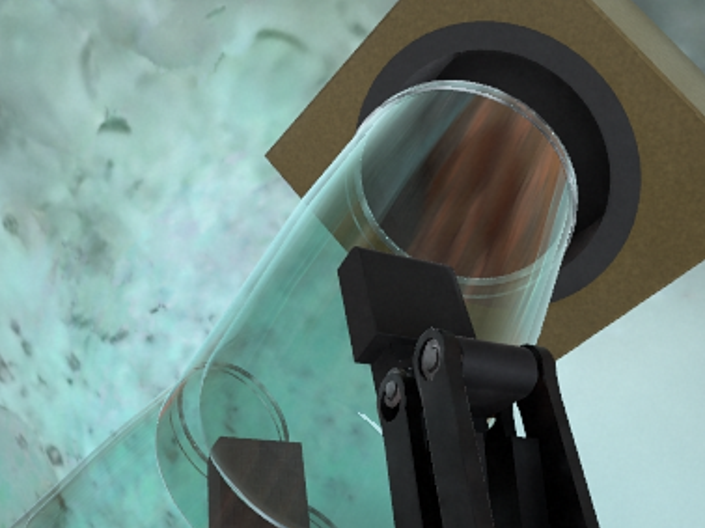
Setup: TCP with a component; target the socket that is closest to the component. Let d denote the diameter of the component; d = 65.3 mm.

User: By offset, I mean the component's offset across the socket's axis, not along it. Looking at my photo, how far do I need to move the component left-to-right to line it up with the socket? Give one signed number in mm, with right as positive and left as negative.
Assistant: +3 mm
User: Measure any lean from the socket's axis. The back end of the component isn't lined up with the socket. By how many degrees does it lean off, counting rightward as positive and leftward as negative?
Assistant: +6°
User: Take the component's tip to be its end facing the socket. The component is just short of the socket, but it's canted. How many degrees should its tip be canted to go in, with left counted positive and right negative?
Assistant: -6°
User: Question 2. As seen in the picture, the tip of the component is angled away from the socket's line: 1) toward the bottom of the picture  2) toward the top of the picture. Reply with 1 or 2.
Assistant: 2
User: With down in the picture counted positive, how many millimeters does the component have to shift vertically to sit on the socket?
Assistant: -2 mm
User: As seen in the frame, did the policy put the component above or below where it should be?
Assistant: Below
